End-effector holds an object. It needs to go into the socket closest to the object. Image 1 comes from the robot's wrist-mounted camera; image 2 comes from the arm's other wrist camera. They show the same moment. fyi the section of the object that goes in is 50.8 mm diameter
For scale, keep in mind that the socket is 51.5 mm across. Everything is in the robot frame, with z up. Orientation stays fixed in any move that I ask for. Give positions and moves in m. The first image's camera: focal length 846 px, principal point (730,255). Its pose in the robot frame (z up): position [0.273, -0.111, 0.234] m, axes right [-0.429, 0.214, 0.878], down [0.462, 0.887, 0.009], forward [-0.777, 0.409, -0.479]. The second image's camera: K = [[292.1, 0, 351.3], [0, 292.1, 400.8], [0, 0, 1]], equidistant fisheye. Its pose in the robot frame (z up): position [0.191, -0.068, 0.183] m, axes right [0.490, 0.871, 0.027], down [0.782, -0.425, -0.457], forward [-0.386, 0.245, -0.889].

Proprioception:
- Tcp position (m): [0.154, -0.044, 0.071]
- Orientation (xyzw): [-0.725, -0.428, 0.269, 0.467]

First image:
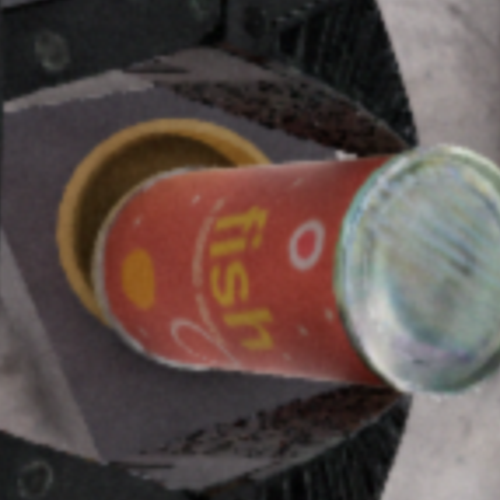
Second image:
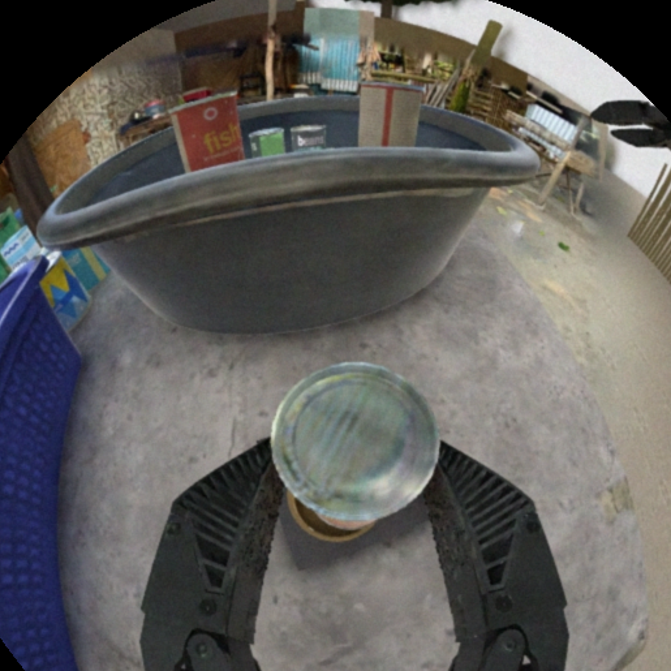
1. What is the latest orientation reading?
[-0.725, -0.428, 0.269, 0.467]

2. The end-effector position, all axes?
[0.154, -0.044, 0.071]

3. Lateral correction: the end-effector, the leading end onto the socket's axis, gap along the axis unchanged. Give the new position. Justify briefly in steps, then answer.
Now at [0.154, -0.044, 0.071]
Move by [-0.001, -0.009, 0.000]
x: 0.154 - 0.001 = 0.153
y: -0.044 - 0.009 = -0.053
z: 0.071 + 0.000 = 0.071
Answer: [0.153, -0.053, 0.071]
